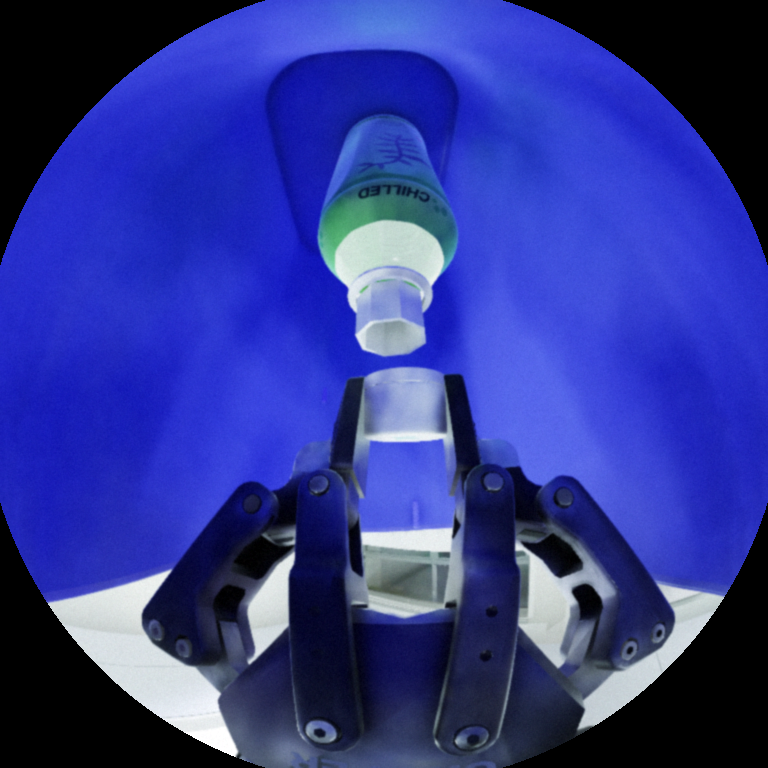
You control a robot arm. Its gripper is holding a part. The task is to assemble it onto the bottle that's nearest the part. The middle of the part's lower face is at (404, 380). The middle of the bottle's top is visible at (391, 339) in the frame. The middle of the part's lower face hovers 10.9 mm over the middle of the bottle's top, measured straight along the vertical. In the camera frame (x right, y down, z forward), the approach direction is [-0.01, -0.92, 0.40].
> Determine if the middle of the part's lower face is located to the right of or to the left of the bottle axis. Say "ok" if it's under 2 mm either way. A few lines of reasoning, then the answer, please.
Leading end at (404, 380), bottle at (391, 339)
Gap along the axis ≈ 10.9 mm
Pushed straight on, it lands at (403, 354)
Its miss has a component of 11.1 px right
Scale that way ≈ 2.78 px/mm
Offset = 11.1 / 2.78 = 4.0 mm
Final answer: Right
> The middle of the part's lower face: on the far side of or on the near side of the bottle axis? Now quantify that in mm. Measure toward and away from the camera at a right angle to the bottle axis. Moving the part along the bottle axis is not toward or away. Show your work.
Leading end at (404, 380), bottle at (391, 339)
Gap along the axis ≈ 10.9 mm
Pushed straight on, it lands at (403, 354)
Its miss has a component of 15.4 px to the far side
Scale that way ≈ 1.43 px/mm
Offset = 15.4 / 1.43 = 10.8 mm
Final answer: Far side, 10.8 mm
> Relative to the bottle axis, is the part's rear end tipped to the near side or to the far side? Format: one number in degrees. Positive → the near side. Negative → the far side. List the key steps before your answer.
If it were straight, the part would be seen about 66° from end-on
It's seen about 72° from end-on
Its rear end leans 72 - 66 = 6° to the far side, so its leading end points to the near side
Final answer: -6
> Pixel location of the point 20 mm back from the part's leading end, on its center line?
(406, 436)
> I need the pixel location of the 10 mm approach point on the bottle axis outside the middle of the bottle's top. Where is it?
(392, 364)
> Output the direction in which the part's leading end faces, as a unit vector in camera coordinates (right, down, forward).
[-0.01, -0.95, 0.30]
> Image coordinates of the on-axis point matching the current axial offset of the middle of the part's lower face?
(392, 367)
